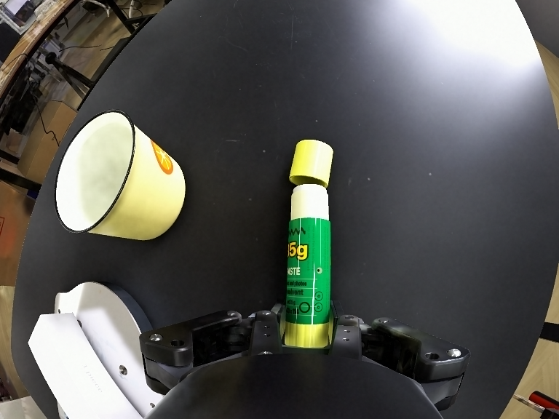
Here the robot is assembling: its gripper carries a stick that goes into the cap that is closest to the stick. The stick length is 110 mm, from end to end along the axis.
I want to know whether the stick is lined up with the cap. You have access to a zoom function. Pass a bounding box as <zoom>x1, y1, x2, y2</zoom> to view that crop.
<zoom>210, 120, 390, 300</zoom>
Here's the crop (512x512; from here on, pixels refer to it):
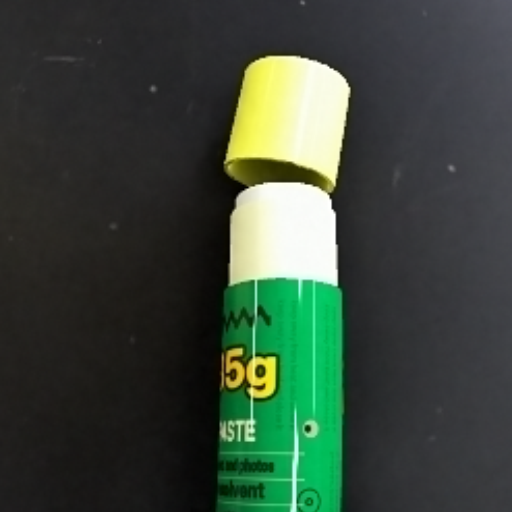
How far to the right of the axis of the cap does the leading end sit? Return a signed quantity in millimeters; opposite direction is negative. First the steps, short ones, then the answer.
Leading end at (283,199), cap at (278,178)
Gap along the axis ≈ 6.7 mm
Pushed straight in, it lands at (287,175)
Its miss has a component of 8.2 px to the right
Scale that way ≈ 3.76 px/mm
Offset = 8.2 / 3.76 = 2.2 mm
Answer: 2.2
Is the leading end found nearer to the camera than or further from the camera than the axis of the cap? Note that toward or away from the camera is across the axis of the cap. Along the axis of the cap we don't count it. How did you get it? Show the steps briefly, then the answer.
Leading end at (283,199), cap at (278,178)
Gap along the axis ≈ 6.7 mm
Pushed straight in, it lands at (287,175)
Its miss has a component of 4.2 px nearer to the camera
Scale that way ≈ 1.18 px/mm
Offset = 4.2 / 1.18 = 3.6 mm
Answer: nearer
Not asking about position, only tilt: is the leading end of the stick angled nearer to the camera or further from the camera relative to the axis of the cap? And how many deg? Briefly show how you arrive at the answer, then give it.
If it were straight, the stick would be seen about 73° from end-on
It's seen about 68° from end-on
Its tail end leans 73 - 68 = 5° nearer to the camera, so its leading end points further from the camera
Answer: 5° further
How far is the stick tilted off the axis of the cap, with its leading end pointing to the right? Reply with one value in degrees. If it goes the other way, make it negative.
-10
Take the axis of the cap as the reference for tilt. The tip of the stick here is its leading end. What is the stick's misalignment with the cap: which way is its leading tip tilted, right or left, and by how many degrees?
Left, 10 degrees
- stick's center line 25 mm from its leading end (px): (282,292)
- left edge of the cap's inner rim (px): (228,168)
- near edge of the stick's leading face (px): (286,180)
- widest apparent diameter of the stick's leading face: 95 px
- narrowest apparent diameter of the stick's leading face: 35 px
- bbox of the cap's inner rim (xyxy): [229, 158, 329, 196]
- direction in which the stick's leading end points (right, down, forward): [0.04, -0.95, 0.30]
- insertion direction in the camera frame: [0.21, -0.96, 0.19]
